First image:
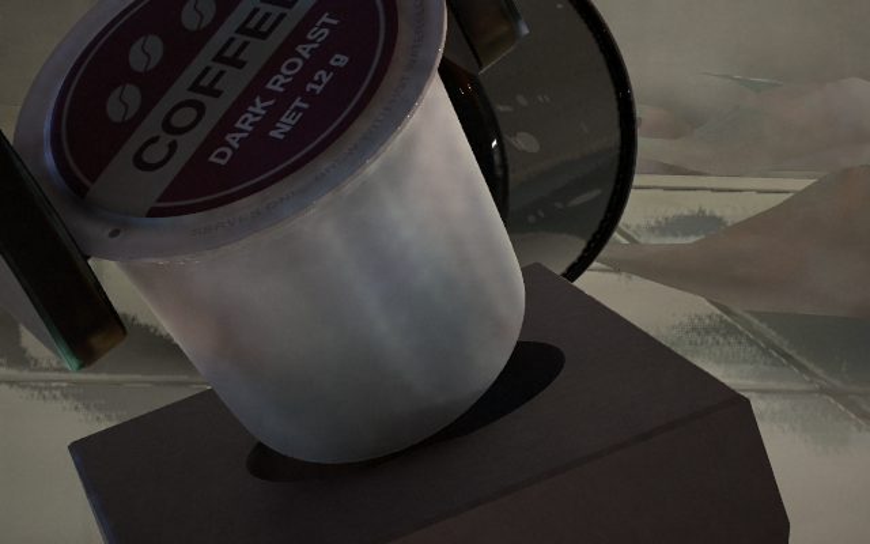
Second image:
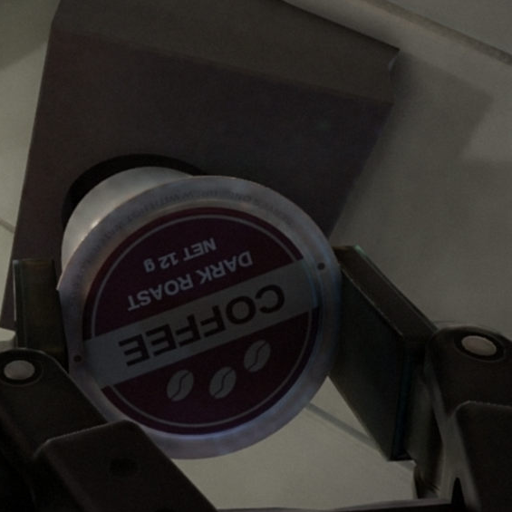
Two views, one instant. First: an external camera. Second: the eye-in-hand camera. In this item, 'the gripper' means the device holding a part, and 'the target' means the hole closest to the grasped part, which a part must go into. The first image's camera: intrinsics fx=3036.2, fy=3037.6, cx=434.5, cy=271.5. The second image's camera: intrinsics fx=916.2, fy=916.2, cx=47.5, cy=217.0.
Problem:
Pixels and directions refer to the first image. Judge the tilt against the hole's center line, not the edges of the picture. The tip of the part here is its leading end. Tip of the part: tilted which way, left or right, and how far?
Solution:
8.0° to the right

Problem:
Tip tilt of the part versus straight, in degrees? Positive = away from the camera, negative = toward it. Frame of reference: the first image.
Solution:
+30.0°

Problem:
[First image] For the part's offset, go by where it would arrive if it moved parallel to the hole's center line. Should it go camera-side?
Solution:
No.

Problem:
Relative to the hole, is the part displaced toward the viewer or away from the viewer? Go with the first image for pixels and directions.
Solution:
Toward the viewer

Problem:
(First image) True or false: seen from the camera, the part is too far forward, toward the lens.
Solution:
True
